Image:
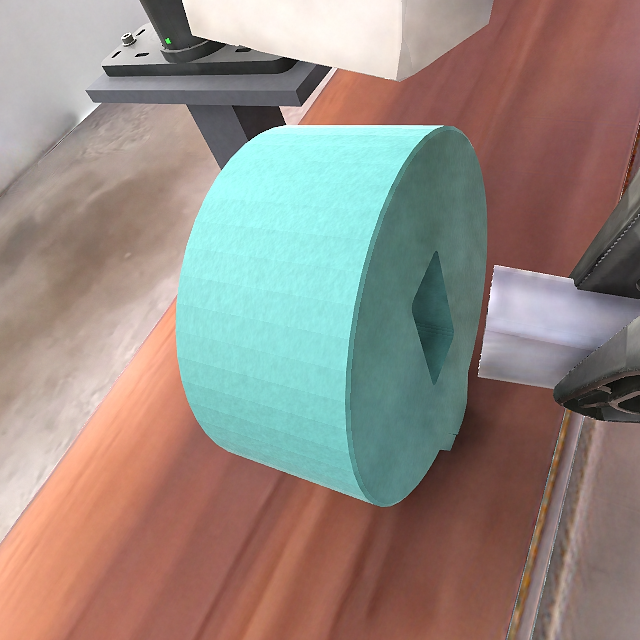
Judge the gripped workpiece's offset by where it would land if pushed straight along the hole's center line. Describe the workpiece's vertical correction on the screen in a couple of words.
Move it down

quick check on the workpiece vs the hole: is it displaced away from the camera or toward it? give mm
away from the camera, 2 mm

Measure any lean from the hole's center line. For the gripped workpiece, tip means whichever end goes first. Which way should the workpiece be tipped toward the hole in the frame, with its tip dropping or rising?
rising

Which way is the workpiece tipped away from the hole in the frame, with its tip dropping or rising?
dropping

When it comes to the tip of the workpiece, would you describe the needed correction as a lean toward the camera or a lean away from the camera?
Away

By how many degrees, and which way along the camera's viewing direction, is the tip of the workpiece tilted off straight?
13° toward the camera

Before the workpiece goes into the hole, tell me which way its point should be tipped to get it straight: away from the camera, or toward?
Away
